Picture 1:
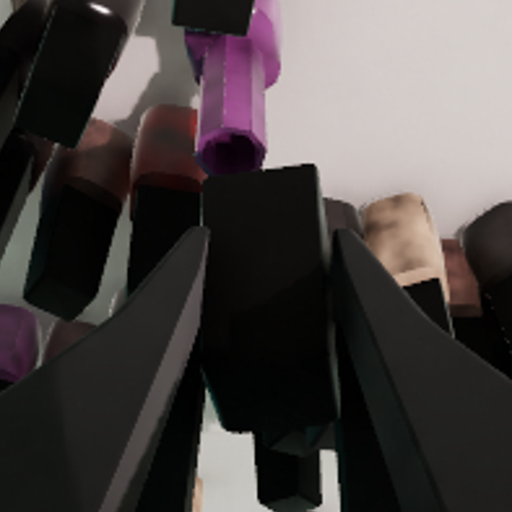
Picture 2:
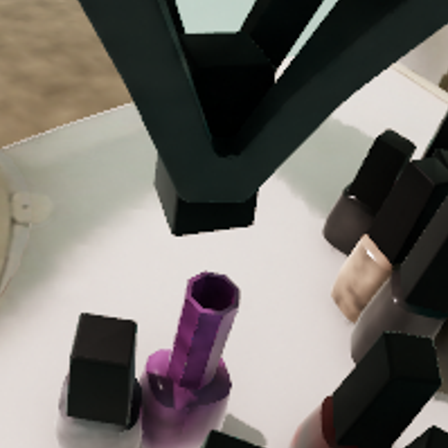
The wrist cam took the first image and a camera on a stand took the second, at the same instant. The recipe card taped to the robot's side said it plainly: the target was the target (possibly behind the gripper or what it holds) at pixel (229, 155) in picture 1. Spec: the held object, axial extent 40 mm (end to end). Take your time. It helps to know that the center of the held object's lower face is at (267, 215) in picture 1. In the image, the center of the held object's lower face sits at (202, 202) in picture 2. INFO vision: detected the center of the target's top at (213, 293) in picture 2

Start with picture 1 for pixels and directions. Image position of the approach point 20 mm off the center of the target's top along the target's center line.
(228, 222)
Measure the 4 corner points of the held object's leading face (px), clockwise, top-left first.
(200, 177), (317, 161), (330, 248), (222, 262)
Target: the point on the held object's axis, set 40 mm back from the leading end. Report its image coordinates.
(273, 400)
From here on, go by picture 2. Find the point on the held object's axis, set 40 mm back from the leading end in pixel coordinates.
(223, 48)
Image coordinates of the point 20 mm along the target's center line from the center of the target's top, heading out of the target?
(229, 238)
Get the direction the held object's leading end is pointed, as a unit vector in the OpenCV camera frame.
[-0.11, 0.64, 0.76]
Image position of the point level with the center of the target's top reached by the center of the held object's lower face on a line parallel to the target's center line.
(186, 272)
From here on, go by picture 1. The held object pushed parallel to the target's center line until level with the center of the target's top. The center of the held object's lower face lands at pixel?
(264, 130)
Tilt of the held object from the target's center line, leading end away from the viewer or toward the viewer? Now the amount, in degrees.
Away, 4.7 degrees
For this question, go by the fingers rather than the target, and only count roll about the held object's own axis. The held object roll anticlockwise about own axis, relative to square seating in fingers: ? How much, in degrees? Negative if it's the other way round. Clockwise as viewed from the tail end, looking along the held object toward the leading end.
9.8
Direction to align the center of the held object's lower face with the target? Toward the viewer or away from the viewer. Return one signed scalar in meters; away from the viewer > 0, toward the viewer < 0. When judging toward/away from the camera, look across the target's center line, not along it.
0.0065
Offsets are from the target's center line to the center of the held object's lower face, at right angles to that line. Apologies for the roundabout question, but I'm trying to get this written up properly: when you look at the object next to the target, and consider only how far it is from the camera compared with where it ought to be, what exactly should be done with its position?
Move it farther from the camera
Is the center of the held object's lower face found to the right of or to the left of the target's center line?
Right
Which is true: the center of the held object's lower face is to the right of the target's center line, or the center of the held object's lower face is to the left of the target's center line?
Right
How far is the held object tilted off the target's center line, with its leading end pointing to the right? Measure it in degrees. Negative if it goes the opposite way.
0.6
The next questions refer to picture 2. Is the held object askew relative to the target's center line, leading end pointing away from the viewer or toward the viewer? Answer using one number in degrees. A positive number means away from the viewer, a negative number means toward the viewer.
2.0
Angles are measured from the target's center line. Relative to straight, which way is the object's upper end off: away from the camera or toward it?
Its upper end is off toward the camera.
